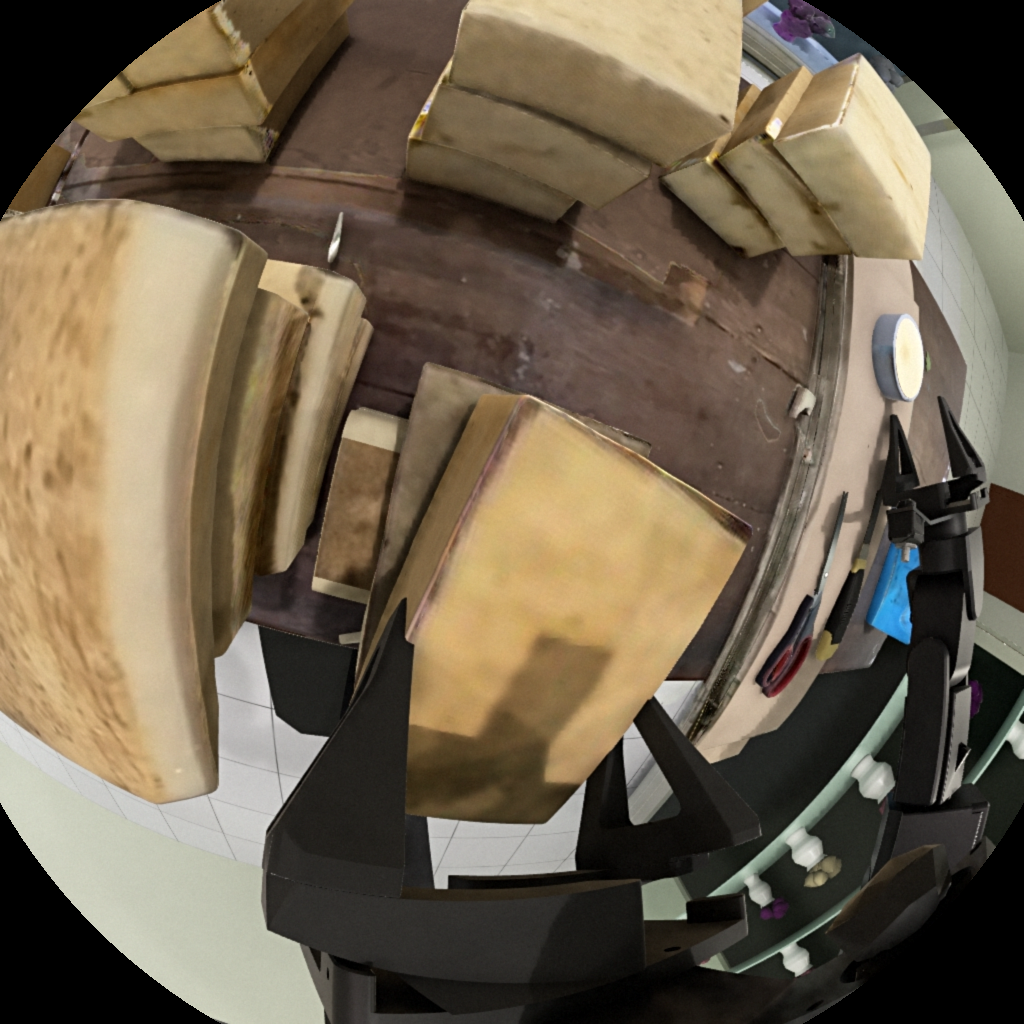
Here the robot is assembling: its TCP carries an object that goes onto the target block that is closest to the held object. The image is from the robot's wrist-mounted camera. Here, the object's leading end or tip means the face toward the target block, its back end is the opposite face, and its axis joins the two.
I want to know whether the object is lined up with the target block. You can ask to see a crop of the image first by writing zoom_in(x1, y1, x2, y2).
zoom_in(180, 320, 740, 880)
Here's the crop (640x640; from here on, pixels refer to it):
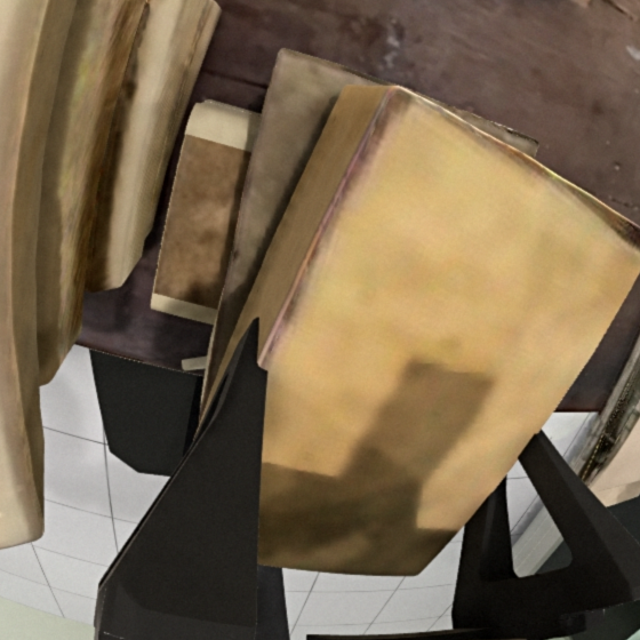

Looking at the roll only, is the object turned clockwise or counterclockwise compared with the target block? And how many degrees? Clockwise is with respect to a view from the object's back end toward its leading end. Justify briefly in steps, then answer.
Across its leading end, its midline runs from (292, 470) to (467, 142)
Matched to the target block, that would run from (316, 473) to (440, 129)
So it's rolled about 8° clockwise
Final answer: 8° clockwise

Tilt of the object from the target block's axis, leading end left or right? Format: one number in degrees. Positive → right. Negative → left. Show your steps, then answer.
Leading end at (369, 331)
30 mm back along its center line: (394, 382)
If it were straight, that would be at (389, 385)
The difference has a component of 4.5 px right
At about 3.58 px/mm, that's 4.5 / 3.58 = 1.3 mm
Its back end leans asin(1.3 / 30) = 2° that way, so its leading end points left
Final answer: -2

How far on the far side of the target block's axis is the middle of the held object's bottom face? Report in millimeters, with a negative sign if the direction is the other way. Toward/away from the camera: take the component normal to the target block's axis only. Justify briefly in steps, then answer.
Leading end at (369, 331), target block at (352, 298)
Gap along the axis ≈ 12.5 mm
Pushed straight on, it lands at (362, 313)
Its miss has a component of 17.7 px farther from the camera
Scale that way ≈ 2.45 px/mm
Offset = 17.7 / 2.45 = 7.2 mm
Final answer: 7.2
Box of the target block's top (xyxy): [188, 45, 542, 456]
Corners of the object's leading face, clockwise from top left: (347, 78), (558, 195), (384, 486), (188, 443)
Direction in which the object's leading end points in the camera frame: [-0.25, -0.28, 0.93]
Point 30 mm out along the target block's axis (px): (368, 343)
